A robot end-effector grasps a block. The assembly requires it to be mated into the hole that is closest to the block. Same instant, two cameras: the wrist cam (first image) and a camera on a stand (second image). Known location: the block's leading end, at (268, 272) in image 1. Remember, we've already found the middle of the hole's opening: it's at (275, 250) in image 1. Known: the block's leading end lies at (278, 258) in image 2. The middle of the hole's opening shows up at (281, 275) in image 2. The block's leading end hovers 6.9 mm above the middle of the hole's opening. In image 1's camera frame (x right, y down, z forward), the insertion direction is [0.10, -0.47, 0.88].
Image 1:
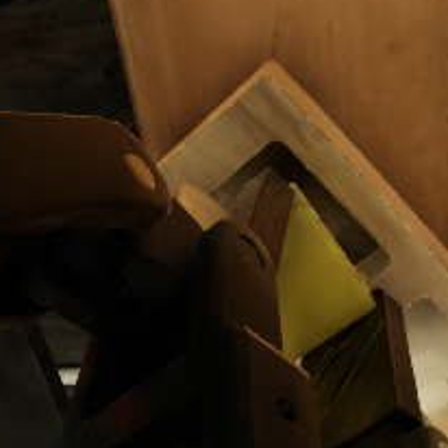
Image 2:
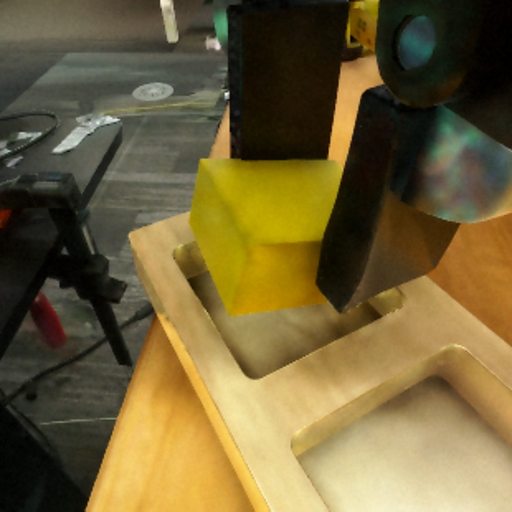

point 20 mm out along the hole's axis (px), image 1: (263, 297)
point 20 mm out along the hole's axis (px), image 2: (285, 203)
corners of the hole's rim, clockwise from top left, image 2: (169, 252), (303, 201), (412, 301), (249, 385)
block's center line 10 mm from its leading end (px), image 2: (291, 219)
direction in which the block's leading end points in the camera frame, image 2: [-0.19, 0.78, 0.60]
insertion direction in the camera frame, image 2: [0.05, 0.72, 0.69]
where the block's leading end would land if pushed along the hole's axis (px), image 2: (277, 280)
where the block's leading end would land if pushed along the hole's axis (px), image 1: (272, 257)
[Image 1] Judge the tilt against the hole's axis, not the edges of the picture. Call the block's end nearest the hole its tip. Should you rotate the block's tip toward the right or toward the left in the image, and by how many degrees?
Toward the right, 9°
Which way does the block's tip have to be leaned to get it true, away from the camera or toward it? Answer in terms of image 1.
Toward
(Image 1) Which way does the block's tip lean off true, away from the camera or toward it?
Away
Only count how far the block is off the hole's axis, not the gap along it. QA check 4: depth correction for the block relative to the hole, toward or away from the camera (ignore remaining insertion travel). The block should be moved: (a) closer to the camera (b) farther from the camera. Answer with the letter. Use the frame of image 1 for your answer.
a
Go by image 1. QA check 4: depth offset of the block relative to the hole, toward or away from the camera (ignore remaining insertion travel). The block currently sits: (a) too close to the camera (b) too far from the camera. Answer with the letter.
b
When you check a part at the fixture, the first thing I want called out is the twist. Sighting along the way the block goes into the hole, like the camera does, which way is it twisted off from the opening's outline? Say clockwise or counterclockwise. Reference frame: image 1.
clockwise
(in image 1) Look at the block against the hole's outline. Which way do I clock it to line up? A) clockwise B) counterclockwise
B
